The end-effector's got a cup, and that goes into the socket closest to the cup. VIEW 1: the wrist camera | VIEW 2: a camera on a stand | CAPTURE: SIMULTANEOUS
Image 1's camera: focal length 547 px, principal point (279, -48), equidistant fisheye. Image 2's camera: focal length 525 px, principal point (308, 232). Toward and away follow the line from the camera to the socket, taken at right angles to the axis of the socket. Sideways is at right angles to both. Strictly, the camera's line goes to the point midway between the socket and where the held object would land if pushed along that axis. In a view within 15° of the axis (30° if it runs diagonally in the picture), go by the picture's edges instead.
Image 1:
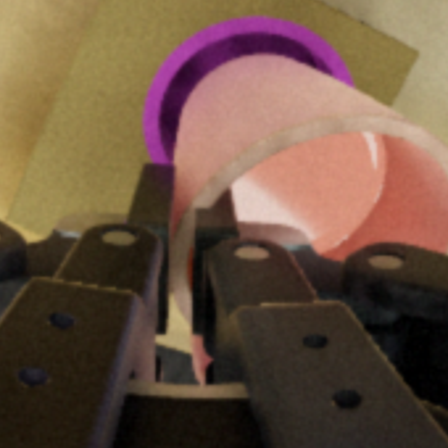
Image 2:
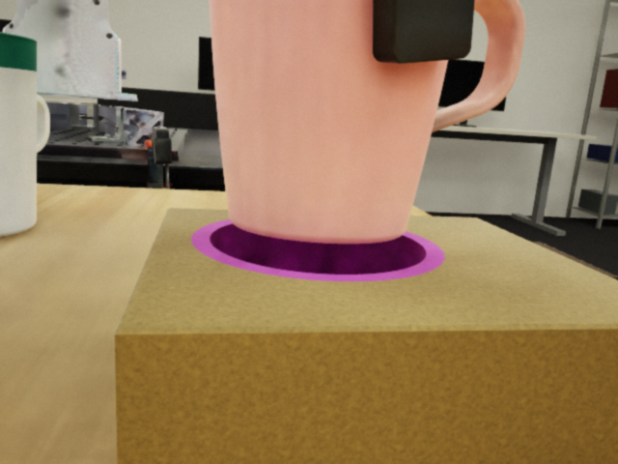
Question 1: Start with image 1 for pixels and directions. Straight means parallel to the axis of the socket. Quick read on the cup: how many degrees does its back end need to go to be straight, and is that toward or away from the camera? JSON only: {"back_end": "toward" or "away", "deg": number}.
{"back_end": "toward", "deg": 3}
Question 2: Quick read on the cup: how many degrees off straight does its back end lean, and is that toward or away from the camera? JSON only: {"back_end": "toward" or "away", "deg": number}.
{"back_end": "away", "deg": 3}
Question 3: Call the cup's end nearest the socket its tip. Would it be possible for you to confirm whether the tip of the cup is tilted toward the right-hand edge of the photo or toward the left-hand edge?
It is tilted toward the left-hand edge.
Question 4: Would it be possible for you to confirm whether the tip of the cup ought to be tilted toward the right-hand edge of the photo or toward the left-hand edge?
It ought to be tilted toward the right-hand edge.
